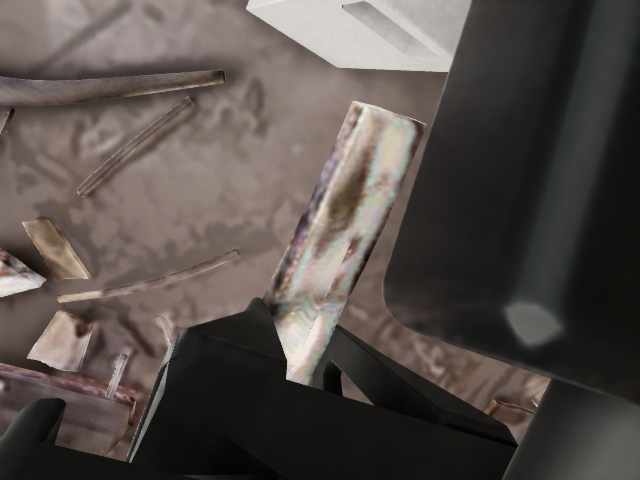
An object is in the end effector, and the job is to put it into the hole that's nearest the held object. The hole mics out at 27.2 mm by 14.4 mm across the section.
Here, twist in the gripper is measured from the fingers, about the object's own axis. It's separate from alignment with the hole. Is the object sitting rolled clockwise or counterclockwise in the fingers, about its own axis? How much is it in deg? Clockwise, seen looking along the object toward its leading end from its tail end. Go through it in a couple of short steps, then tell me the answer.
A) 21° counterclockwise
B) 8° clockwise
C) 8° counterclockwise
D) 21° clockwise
Across its leading end, its midline runs from [362, 97] to [420, 121]
Square in the fingers, that would run from [357, 95] to [426, 124]
So it's rolled about 21° clockwise
Answer: D
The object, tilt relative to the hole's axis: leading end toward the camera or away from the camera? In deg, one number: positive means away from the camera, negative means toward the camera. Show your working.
If it were straight, the object would be seen about 80° from end-on
It's seen about 91° from end-on
Its tail end leans 91 - 80 = 11° away from the camera, so its leading end points toward the camera
Answer: -11
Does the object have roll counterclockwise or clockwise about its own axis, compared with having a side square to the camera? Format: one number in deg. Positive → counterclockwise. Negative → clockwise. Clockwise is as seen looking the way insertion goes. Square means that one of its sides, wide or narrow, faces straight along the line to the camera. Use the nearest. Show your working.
Across its leading end, its midline runs from [362, 97] to [420, 121]
Square to the camera, that would run from [357, 94] to [428, 125]
So it's rolled about 35° clockwise
Answer: -35
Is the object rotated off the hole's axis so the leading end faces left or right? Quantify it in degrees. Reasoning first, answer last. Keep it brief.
Leading end at [392, 110]
50 mm back along its center line: [324, 264]
If it were straight, that would be at [317, 271]
The difference has a component of 5.1 px right
At about 3.33 px/mm, that's 5.1 / 3.33 = 1.5 mm
Its tail end leans asin(1.5 / 50) = 2° that way, so its leading end points left
Answer: Left, 2°
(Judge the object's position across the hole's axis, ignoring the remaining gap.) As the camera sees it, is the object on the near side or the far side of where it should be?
the far side
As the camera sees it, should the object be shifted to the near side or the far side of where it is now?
the near side
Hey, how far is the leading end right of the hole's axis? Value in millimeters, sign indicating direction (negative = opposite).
+9.7
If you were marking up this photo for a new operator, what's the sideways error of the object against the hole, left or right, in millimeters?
Right, 9.7 mm
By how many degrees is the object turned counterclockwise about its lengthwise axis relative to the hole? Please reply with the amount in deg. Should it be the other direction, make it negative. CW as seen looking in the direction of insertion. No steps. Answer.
-1
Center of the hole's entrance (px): [389, 31]
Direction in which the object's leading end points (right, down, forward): [0.37, -0.87, -0.31]
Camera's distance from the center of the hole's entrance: 14.0 cm
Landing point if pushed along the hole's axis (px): [421, 49]
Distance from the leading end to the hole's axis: 9.9 mm
